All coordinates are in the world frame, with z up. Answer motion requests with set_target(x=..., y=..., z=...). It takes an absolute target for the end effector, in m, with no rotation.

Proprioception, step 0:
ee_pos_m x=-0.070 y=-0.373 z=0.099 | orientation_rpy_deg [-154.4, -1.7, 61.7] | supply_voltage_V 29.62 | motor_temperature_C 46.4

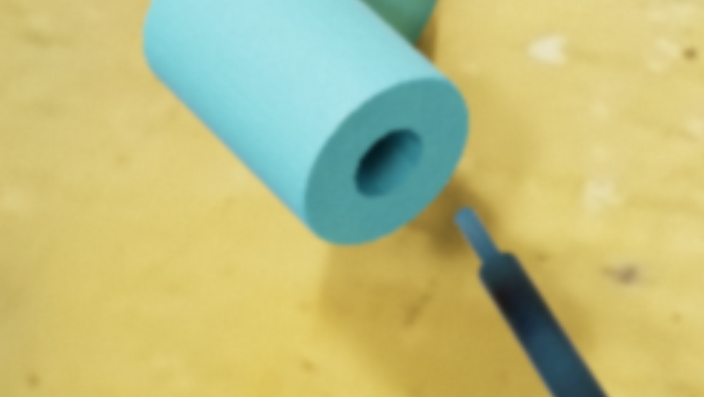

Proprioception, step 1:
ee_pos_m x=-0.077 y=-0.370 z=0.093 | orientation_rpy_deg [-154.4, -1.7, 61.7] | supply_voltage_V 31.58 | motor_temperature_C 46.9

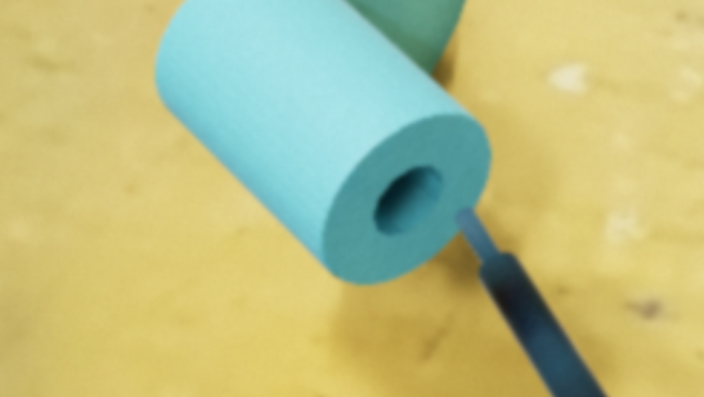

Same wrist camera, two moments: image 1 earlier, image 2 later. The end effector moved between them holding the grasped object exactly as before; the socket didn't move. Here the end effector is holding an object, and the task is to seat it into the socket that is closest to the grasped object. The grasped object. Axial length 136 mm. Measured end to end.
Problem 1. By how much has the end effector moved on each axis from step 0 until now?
x=-0.007 y=0.003 z=-0.006
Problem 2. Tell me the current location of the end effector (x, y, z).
x=-0.077 y=-0.370 z=0.093
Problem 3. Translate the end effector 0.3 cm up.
set_target(x=-0.077, y=-0.370, z=0.096)
